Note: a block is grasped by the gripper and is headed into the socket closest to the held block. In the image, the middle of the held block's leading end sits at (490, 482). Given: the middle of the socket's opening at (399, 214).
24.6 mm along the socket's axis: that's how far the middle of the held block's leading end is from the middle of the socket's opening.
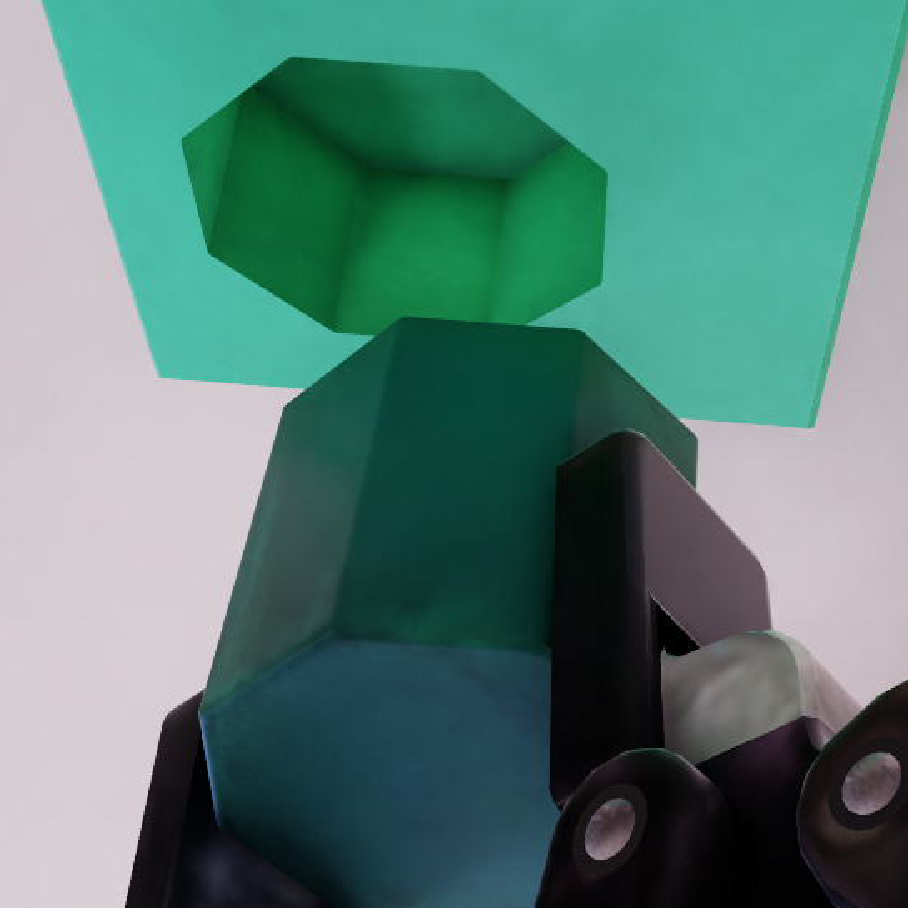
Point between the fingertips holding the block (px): (447, 620)
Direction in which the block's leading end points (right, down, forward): [0.07, -0.72, 0.69]
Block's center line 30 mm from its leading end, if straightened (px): (456, 768)
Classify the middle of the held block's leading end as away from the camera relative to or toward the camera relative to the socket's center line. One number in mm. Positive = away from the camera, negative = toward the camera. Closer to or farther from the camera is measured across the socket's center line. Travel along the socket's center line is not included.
7.3
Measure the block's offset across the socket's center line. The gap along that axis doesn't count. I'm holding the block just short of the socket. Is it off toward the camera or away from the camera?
It's off away from the camera.
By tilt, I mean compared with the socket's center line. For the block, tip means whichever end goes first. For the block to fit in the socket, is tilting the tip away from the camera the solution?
No
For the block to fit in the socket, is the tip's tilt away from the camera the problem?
Yes
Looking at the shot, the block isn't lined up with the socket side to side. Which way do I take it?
Left
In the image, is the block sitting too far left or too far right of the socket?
Right
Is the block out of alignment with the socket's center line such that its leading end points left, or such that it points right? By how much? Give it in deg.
Right, 2°
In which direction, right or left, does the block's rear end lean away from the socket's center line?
Left
